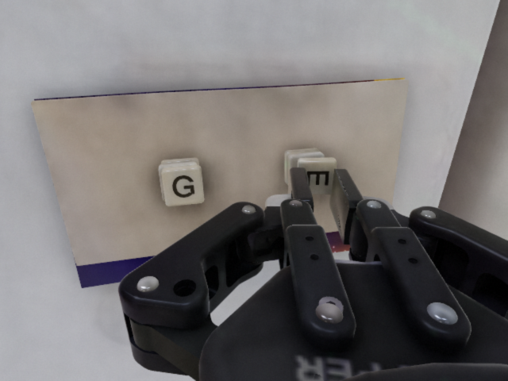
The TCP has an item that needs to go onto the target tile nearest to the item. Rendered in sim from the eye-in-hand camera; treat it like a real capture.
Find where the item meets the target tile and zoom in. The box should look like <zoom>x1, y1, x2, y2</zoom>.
<zoom>270, 100, 370, 200</zoom>
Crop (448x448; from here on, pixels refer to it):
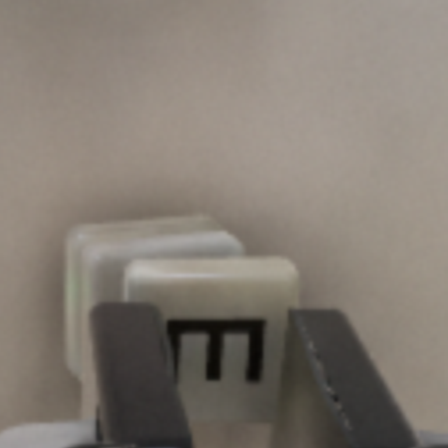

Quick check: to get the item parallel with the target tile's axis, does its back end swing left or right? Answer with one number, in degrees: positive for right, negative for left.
13

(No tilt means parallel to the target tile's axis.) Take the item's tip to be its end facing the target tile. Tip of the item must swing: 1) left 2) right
1

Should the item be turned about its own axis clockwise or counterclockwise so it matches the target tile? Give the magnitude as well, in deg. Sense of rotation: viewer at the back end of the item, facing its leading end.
0°
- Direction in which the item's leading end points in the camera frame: [0.04, -0.44, 0.90]
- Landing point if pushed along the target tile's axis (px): (183, 316)
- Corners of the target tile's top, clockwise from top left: (91, 252), (247, 238), (241, 389), (91, 406)

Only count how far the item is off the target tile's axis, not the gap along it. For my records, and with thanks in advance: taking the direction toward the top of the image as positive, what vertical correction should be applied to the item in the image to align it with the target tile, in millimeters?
-0.7 mm
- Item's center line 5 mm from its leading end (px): (210, 352)

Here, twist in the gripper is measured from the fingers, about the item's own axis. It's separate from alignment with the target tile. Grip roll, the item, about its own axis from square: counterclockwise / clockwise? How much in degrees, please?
Counterclockwise, 2°
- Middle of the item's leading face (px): (204, 334)
